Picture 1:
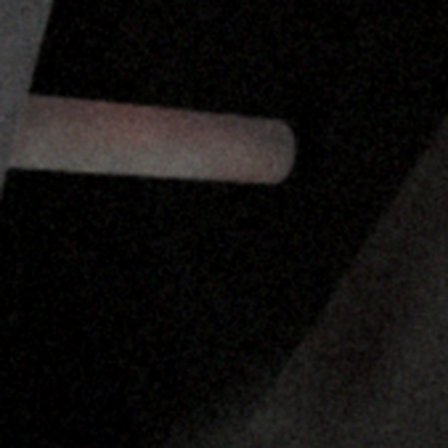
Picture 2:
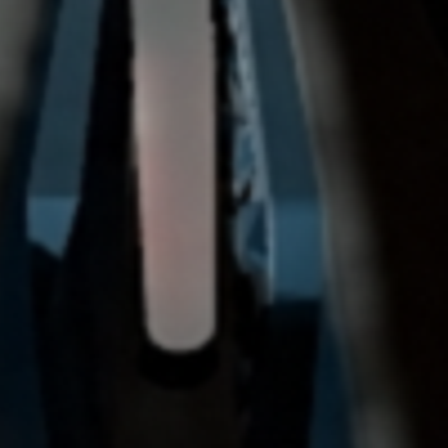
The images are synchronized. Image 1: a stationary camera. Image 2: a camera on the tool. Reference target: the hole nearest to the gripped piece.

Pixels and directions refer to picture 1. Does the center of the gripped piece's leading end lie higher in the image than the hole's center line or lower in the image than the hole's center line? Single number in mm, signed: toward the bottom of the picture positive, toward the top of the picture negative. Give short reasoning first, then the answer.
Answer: Leading end at x=278, y=152, hole at x=304, y=137
Gap along the axis ≈ 2.3 mm
Pushed straight in, it lands at x=296, y=152
Its miss has a component of 15.1 px toward the bottom of the picture
Scale that way ≈ 9.36 px/mm
Offset = 15.1 / 9.36 = 1.6 mm
Final answer: 1.6
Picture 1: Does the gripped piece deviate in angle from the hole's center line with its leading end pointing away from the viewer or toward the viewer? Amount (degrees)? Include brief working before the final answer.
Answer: Leading end at x=278, y=152
20 mm back along its center line: x=109, y=138
If it were straight, that would be at x=103, y=152
The difference has a component of 5.3 px toward the viewer
At about 4.94 px/mm, that's 5.3 / 4.94 = 1.1 mm
Its back end leans asin(1.1 / 20) = 3° that way, so its leading end points away from the viewer
Final answer: 3° away
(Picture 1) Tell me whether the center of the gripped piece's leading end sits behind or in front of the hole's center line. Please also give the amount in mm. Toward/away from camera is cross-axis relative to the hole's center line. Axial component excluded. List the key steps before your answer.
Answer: Picture 1: leading end at x=278, y=152, hole at x=304, y=137
Picture 2: leading end at x=180, y=328, hole at x=178, y=359
Let g be the gap along the axis, d the offset away from picture 1's camera, and s the offset downward in picture 1
s ≈ 1.6 mm
In picture 1 it looks 2.7 mm out along the axis: 0.82 g + 0.57 d = 2.7
In picture 2 it looks 0.4 mm across the axis (right is positive): 0.83 d - 0.55 s = 0.4
Solving: g = 2.2 mm, d = 1.5 mm
Final answer: 1.5 mm behind
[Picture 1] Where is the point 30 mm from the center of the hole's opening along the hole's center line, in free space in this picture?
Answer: x=33, y=134
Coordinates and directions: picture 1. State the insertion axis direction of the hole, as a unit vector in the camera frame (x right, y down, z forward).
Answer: [0.73, 0.02, 0.68]
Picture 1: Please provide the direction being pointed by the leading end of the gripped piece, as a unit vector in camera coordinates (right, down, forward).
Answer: [0.69, 0.09, 0.72]
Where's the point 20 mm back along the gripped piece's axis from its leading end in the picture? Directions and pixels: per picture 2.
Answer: x=176, y=181
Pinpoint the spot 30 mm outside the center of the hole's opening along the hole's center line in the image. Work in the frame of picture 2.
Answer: x=172, y=111
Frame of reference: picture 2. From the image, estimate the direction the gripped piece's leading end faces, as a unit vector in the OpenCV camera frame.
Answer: [0.02, 0.82, 0.57]
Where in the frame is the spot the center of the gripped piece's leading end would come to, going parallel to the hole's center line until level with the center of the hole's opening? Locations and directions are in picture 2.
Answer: x=181, y=344
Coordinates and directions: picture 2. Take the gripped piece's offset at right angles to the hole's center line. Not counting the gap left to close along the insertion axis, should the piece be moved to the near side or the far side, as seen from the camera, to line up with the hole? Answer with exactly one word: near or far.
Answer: near
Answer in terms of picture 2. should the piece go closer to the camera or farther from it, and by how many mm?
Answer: closer to the camera, 2.2 mm
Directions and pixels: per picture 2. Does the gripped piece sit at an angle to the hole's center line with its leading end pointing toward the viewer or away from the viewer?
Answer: Away
